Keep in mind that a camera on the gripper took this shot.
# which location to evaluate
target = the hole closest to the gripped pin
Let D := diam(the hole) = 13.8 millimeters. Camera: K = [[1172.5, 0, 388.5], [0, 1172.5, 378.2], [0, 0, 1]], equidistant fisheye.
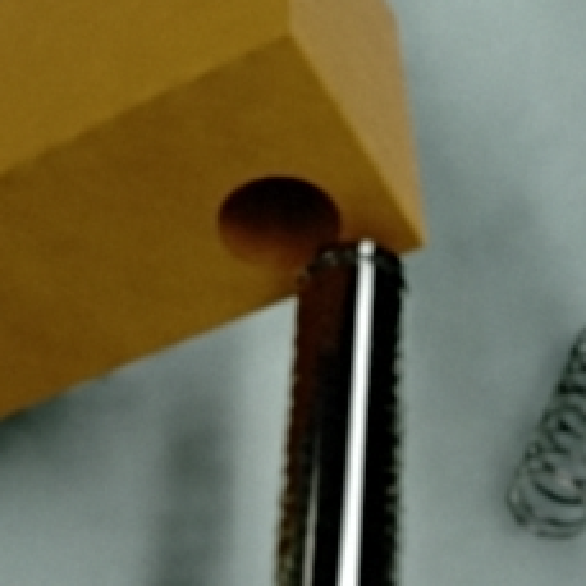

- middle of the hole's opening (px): [278, 225]
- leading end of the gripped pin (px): [354, 277]
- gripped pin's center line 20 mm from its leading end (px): [345, 422]
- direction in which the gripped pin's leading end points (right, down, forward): [0.02, -0.76, 0.65]
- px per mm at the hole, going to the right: 9.1
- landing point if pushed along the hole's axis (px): [351, 240]
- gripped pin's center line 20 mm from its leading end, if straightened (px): [363, 421]
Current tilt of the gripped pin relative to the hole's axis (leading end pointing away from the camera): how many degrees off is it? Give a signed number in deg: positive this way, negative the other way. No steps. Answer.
-1
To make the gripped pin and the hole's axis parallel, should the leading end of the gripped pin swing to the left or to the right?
left
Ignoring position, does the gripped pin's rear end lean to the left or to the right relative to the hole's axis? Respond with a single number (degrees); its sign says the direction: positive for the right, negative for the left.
-5
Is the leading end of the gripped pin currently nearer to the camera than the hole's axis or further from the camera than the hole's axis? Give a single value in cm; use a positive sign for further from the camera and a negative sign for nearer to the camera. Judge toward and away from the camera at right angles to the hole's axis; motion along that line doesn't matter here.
0.27
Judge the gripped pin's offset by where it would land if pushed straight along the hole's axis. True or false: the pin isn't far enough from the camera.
False
